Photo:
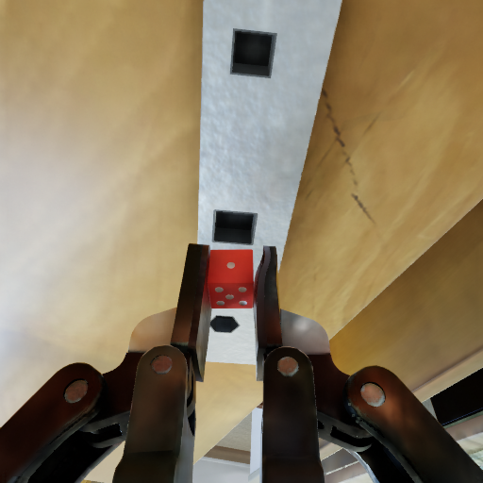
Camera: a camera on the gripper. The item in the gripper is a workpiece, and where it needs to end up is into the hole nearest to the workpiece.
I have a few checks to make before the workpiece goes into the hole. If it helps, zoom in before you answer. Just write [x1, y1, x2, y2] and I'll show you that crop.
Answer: [140, 160, 290, 310]
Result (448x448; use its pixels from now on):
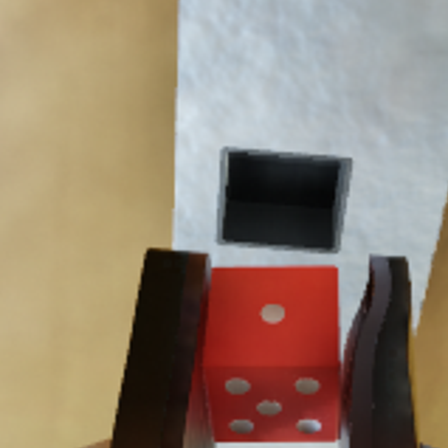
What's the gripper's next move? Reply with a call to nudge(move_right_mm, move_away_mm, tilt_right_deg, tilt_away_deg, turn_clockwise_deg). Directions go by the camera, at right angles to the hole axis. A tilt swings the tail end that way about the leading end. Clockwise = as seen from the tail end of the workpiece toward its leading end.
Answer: nudge(0.1, 3.1, -1, -4, 6)
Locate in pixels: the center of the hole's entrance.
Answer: (282, 202)
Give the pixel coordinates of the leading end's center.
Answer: (276, 305)
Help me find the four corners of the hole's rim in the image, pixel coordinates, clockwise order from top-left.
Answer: (226, 151), (347, 162), (333, 250), (221, 241)
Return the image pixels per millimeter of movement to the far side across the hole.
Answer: 5.8
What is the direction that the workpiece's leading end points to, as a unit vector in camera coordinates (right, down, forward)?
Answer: [0.01, -0.72, 0.69]
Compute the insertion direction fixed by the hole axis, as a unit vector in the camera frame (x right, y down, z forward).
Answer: [0.02, -0.67, 0.74]
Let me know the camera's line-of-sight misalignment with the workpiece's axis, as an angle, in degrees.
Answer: 50
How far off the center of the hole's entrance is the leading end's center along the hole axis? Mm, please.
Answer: 21.9 mm
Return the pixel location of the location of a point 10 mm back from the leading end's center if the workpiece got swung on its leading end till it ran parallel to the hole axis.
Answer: (273, 371)
